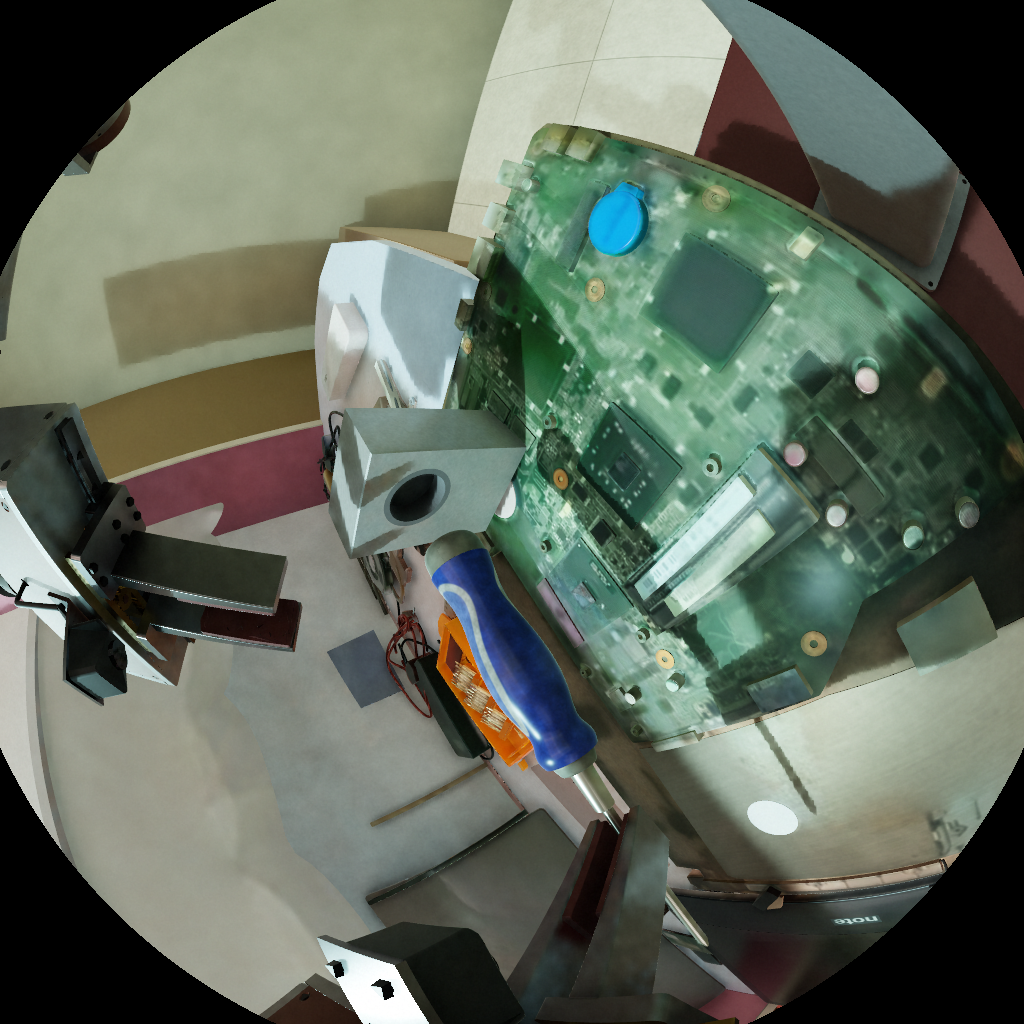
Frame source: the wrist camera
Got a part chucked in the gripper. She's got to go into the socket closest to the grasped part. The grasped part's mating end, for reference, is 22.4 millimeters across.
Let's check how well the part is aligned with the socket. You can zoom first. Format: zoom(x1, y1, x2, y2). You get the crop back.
zoom(310, 470, 680, 840)
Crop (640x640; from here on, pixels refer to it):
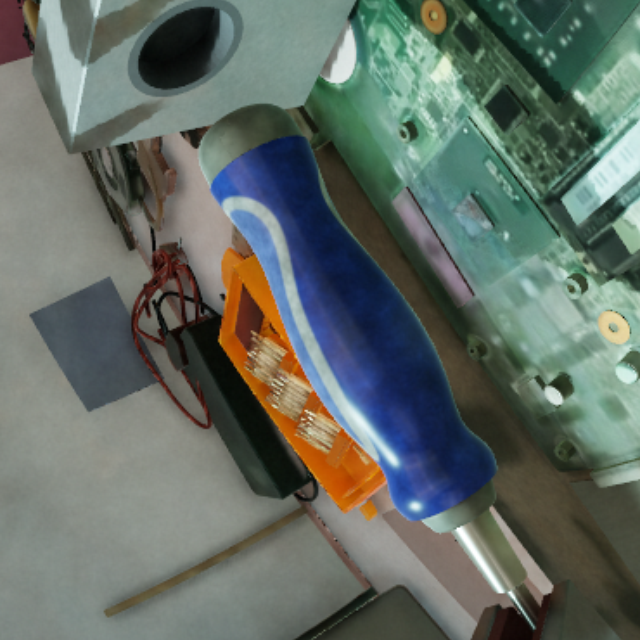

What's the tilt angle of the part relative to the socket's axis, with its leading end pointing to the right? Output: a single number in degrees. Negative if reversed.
6

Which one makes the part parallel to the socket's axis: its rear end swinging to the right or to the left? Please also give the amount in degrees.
right, 6°

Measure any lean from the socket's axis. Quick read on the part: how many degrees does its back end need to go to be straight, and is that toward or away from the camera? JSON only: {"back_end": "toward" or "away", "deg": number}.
{"back_end": "toward", "deg": 7}

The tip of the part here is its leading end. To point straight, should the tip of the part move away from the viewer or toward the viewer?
away
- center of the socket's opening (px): (187, 49)
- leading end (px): (234, 120)
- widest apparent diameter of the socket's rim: 107 px
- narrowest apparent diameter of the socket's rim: 67 px
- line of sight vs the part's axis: 66°
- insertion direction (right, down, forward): [-0.57, -0.67, 0.48]
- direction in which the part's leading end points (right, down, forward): [-0.50, -0.78, 0.39]
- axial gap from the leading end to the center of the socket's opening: 23.4 mm
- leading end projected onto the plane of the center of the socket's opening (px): (186, 50)
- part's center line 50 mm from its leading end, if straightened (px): (370, 308)
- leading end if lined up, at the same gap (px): (235, 120)
